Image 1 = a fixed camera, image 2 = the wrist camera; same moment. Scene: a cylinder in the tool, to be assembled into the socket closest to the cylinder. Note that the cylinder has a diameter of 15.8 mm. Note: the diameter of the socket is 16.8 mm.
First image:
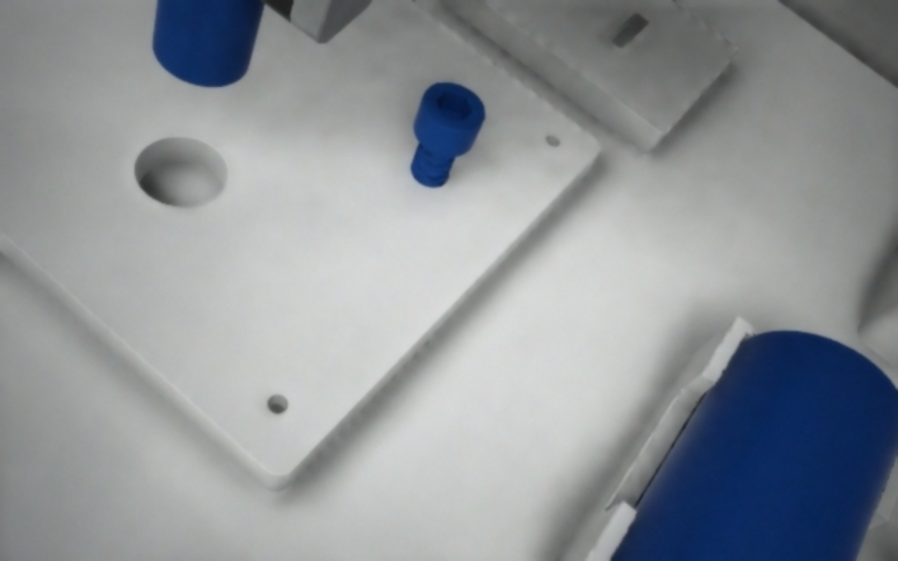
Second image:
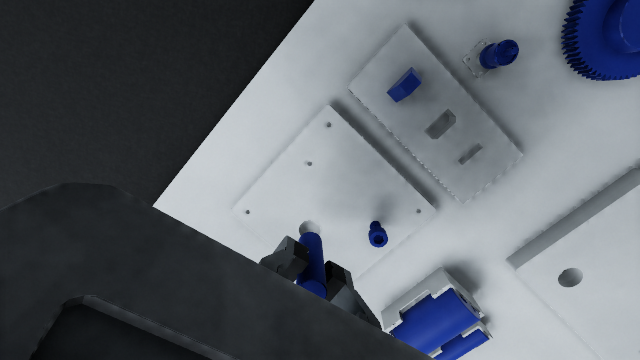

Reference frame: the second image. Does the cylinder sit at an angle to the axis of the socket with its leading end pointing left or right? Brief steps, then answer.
Leading end at [310, 242]
30 mm back along its center line: [310, 269]
If it were straight, that would be at [304, 269]
The difference has a component of 6.1 px right
At about 1.78 px/mm, that's 6.1 / 1.78 = 3.4 mm
Its back end leans asin(3.4 / 30) = 7° that way, so its leading end points left
=> Left
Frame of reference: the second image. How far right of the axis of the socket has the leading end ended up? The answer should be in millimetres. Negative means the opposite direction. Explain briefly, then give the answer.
Leading end at [310, 242], socket at [309, 230]
Gap along the axis ≈ 25.5 mm
Pushed straight in, it lands at [313, 224]
Its miss has a component of 2.5 px right
Scale that way ≈ 1.31 px/mm
Offset = 2.5 / 1.31 = 1.9 mm
=> 1.9
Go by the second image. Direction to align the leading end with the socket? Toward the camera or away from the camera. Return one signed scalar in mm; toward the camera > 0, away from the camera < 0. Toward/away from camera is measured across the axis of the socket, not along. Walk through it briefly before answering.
The second image: leading end at [310, 242], socket at [309, 230]
The first image: leading end at [201, 53], socket at [182, 170]
Let g be the gap along the axis, d the offset away from the second image's camera, and s the offset to the right in the second image
s ≈ 1.9 mm
In the second image it looks 7.3 mm out along the axis: 0.47 g + 0.88 d - 0.01 s = 7.3
In the first image it looks 19.7 mm out along the axis: 0.63 g - 0.75 d - 0.2 s = 19.7
Solving: g = 25.5 mm, d = -5.3 mm
=> -5.3
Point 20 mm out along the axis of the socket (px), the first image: [181, 96]
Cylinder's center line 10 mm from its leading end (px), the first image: [210, 8]
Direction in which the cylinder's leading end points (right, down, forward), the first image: [-0.37, 0.50, 0.78]
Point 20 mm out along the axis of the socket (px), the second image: [306, 244]
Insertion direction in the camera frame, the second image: [0.07, -0.29, 0.95]
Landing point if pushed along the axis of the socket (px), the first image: [199, 151]
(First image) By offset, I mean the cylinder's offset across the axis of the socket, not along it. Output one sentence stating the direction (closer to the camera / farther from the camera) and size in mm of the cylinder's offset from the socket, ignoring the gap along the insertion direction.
The cylinder is 4.8 mm farther from the camera.
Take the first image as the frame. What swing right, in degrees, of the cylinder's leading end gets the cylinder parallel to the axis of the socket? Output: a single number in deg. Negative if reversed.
7
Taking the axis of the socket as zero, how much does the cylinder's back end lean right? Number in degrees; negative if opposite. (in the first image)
7
